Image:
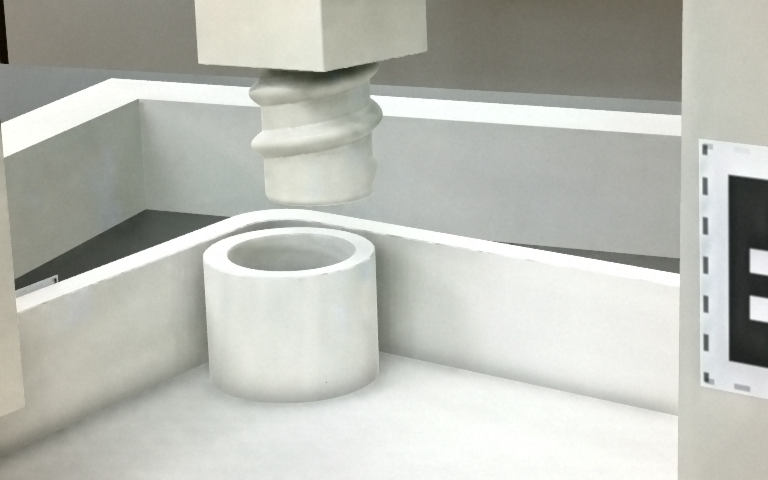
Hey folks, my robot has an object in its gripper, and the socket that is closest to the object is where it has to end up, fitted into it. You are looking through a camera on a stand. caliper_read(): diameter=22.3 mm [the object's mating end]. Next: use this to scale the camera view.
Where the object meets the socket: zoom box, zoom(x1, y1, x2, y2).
zoom(80, 10, 490, 420)
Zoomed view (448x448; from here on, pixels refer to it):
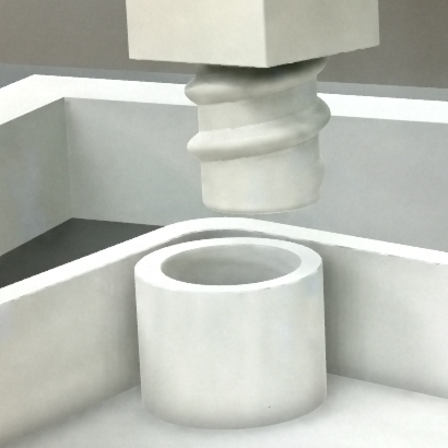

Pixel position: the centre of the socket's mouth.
(229, 264)

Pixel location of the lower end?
(262, 204)

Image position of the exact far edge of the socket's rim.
(229, 244)

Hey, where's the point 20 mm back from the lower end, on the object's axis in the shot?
(256, 86)

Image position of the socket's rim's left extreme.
(159, 267)

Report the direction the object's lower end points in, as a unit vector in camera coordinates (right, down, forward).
[0.04, 0.98, 0.21]

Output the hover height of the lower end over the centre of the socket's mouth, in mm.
12.6

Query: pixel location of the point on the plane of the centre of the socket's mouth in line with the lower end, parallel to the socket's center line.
(265, 275)

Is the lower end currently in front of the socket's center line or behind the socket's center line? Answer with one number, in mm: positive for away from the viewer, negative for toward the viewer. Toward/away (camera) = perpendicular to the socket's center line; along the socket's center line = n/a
-7.3

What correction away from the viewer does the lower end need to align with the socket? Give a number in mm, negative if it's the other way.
7.3

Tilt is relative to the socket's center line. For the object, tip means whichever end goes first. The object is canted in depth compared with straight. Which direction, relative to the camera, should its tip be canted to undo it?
Away from the camera
